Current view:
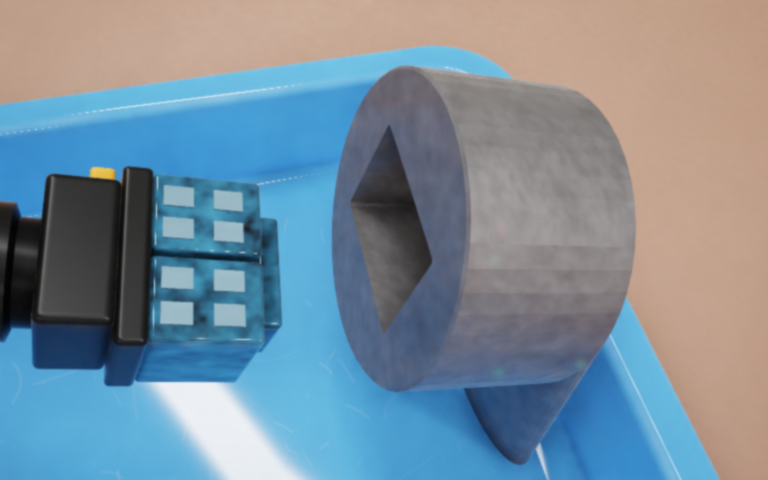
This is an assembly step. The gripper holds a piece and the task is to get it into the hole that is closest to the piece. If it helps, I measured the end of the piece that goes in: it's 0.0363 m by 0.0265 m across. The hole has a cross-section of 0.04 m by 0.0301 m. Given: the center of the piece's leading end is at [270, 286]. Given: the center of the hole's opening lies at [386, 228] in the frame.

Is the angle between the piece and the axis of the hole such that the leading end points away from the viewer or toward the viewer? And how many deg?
Toward, 2°
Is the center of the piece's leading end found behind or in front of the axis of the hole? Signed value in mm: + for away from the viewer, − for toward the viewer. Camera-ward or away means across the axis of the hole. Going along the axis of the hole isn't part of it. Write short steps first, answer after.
Leading end at [270, 286], hole at [386, 228]
Gap along the axis ≈ 29.9 mm
Pushed straight in, it lands at [399, 286]
Its miss has a component of 13.7 px toward the viewer
Scale that way ≈ 1.81 px/mm
Offset = 13.7 / 1.81 = 7.6 mm
So: -7.6
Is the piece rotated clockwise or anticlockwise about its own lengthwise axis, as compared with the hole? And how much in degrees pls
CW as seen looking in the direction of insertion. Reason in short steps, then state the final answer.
Across its leading end, its midline runs from [268, 235] to [272, 340]
Matched to the hole, that would run from [266, 240] to [275, 336]
So it's rolled about 10° clockwise
So: Clockwise, 10°
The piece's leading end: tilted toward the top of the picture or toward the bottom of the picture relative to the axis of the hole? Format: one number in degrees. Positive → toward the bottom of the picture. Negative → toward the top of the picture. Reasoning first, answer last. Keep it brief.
Leading end at [270, 286]
50 mm back along its center line: [8, 271]
If it were straight, that would be at [6, 285]
The difference has a component of 14.0 px toward the top of the picture
At about 5.4 px/mm, that's 14.0 / 5.4 = 2.6 mm
Its rear end leans asin(2.6 / 50) = 3° that way, so its leading end points toward the bottom of the picture
So: +3
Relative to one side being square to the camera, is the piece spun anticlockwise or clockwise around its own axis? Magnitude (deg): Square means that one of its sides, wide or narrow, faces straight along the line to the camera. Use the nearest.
Anticlockwise, 24°
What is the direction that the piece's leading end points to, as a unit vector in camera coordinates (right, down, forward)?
[0.92, 0.08, 0.37]
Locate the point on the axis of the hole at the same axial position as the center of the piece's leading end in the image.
[262, 224]
